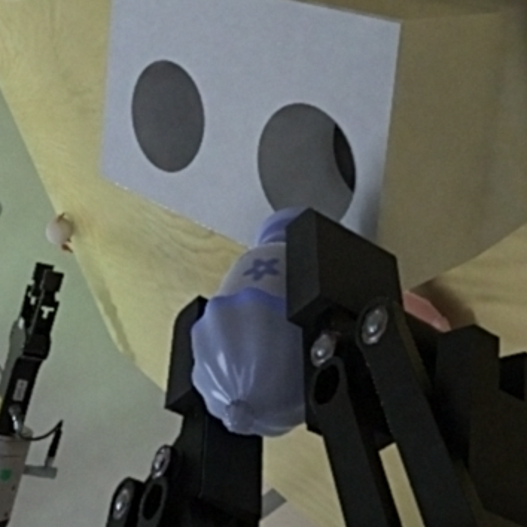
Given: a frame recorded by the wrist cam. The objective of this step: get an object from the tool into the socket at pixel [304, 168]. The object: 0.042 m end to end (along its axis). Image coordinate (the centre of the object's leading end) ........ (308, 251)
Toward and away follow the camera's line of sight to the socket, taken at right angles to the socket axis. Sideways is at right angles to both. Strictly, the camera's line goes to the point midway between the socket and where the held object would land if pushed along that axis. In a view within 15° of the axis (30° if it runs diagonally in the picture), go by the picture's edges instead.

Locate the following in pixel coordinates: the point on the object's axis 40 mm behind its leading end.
(238, 417)
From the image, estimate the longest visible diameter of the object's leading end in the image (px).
109 px
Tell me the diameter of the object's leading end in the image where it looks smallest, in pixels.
86 px
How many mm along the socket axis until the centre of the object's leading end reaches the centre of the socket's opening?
11.7 mm
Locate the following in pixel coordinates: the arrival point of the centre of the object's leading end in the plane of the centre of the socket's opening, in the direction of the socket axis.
(347, 237)
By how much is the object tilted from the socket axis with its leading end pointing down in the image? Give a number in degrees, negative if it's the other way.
-26
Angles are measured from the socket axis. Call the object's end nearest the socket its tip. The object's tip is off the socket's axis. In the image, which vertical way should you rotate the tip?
Down
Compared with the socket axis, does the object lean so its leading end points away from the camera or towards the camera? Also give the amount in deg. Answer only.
Away, 17°
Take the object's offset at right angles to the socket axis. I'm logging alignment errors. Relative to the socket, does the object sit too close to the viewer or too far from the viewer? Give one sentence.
It sits too close to the viewer.
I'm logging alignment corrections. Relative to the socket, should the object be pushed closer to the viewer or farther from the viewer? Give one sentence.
It should be pushed farther from the viewer.
